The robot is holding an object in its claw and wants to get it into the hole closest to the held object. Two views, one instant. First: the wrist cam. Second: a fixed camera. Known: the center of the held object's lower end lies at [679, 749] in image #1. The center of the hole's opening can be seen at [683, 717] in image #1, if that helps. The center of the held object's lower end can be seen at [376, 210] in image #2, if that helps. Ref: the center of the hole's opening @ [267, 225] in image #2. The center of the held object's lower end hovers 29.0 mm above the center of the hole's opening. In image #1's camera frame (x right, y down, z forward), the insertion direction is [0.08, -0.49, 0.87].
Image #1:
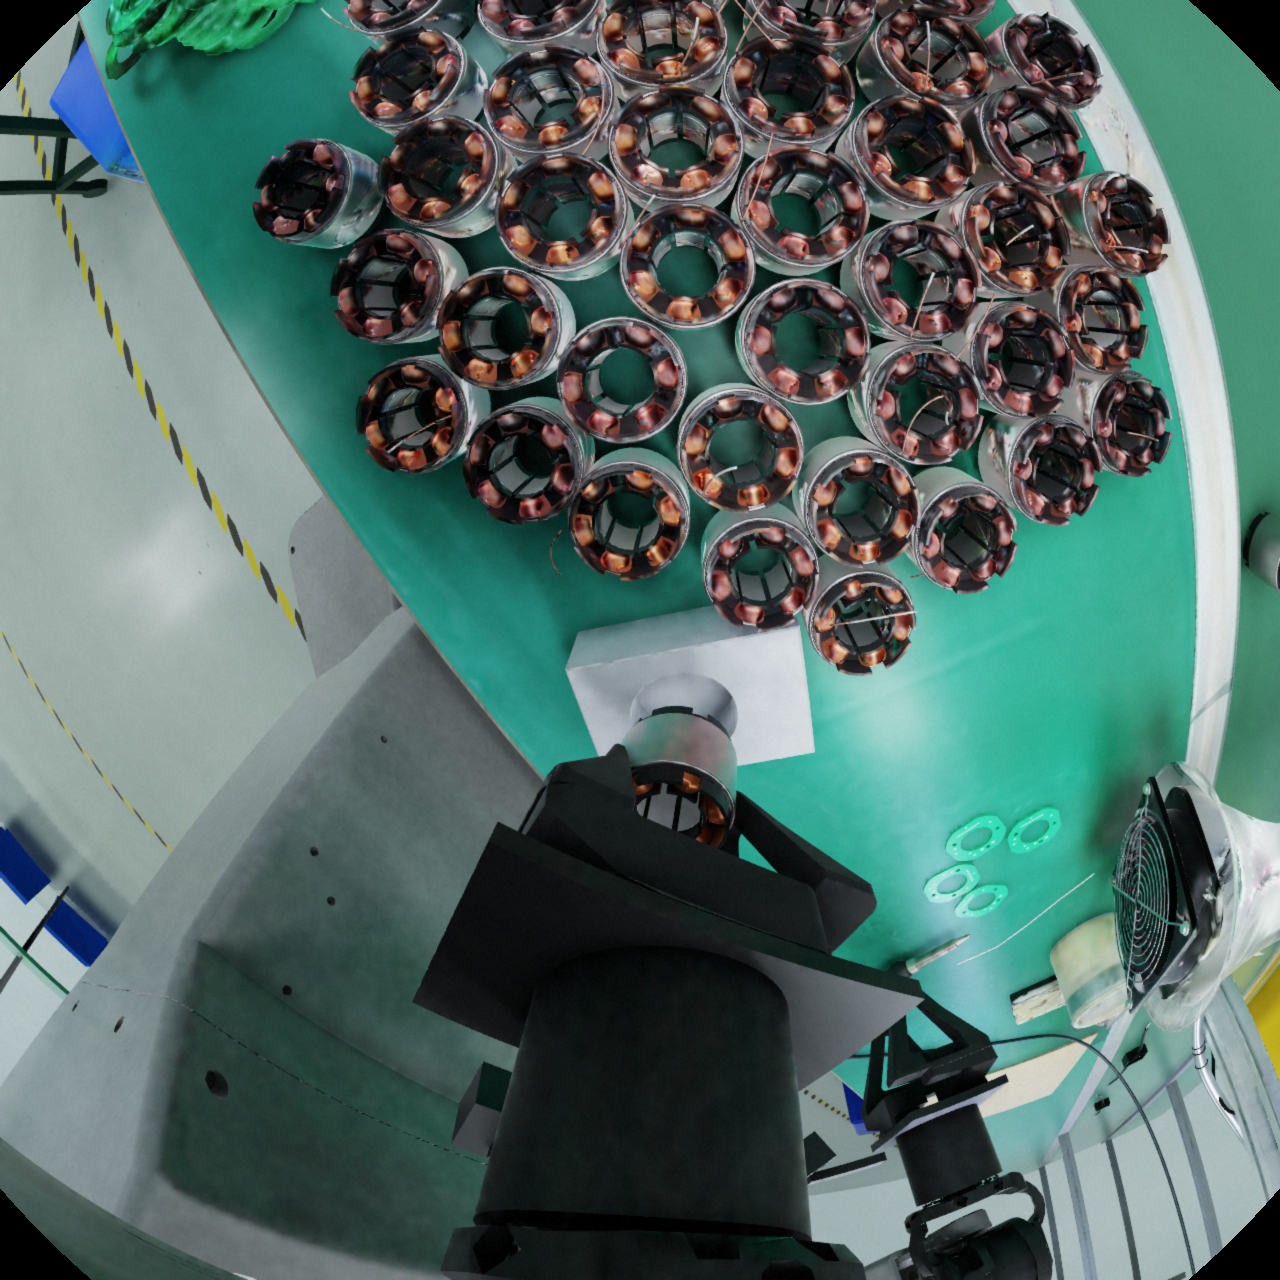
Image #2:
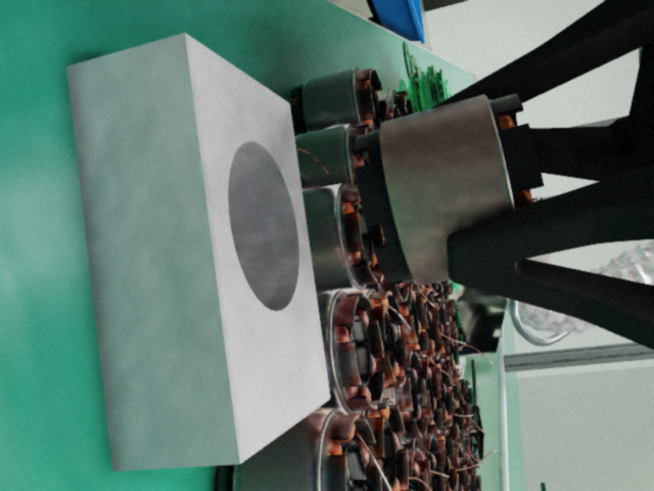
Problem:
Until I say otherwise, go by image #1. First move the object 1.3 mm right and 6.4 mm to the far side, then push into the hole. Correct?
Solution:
Not yet. Swing the object's back end 4° right, pivoting on its leading end. Then make that move, and push it straight in.

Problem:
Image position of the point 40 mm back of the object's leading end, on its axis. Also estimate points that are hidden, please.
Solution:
[667, 823]

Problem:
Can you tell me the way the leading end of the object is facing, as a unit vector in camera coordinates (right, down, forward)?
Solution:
[0.15, -0.46, 0.88]

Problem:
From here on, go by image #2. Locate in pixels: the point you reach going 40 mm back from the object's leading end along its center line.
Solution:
[528, 174]

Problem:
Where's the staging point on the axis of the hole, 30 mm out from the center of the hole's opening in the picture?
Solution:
[374, 207]

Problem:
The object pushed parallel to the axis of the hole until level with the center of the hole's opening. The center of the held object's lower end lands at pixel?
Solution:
[276, 227]

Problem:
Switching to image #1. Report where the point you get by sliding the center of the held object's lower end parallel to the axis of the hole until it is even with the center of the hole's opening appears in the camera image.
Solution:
[681, 705]

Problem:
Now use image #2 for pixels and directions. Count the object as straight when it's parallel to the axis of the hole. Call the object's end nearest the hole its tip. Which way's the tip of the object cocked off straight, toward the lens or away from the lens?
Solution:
Toward

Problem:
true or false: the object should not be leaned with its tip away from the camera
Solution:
false
